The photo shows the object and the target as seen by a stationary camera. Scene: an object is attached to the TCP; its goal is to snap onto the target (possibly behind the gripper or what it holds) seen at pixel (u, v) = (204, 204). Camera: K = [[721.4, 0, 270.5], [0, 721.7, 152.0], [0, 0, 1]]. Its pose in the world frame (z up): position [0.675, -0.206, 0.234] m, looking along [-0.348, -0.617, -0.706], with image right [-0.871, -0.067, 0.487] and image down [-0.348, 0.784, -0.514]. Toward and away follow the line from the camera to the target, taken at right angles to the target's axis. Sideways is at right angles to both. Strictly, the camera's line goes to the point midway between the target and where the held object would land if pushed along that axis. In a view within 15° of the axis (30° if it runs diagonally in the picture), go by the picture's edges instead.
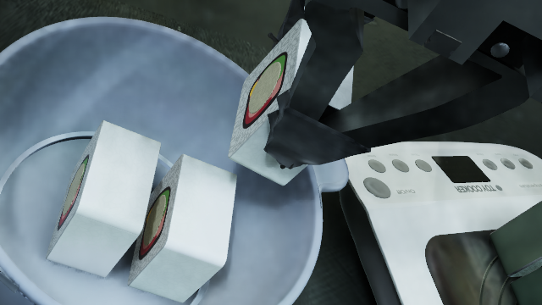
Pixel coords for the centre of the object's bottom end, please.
(213, 145)

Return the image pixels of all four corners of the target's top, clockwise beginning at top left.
(182, 151), (238, 172), (227, 261), (166, 241)

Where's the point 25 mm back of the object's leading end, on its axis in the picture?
(250, 106)

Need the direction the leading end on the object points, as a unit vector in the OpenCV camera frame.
[-0.54, 0.51, 0.67]

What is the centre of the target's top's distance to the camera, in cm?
24.3 cm

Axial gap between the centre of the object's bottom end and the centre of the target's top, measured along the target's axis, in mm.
3.6 mm

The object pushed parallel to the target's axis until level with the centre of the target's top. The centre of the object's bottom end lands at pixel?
(208, 150)

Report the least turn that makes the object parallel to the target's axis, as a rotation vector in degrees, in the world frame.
[-1, 4, 0]

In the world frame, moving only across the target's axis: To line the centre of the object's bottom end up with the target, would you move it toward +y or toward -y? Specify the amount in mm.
22.4 mm +y

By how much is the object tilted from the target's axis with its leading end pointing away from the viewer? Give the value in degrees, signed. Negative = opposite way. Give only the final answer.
-3

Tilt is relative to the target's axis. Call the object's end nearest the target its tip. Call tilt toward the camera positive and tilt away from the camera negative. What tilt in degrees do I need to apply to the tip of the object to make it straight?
-3°

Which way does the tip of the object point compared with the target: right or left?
Left

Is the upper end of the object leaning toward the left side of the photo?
No

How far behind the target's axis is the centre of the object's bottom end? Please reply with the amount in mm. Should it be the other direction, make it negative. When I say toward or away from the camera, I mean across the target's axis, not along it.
19.6

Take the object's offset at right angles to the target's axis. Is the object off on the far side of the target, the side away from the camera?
Yes

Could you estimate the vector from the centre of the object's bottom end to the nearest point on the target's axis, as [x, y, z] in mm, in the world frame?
[-1.4, 22.4, 0.0]

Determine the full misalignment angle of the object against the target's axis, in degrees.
4
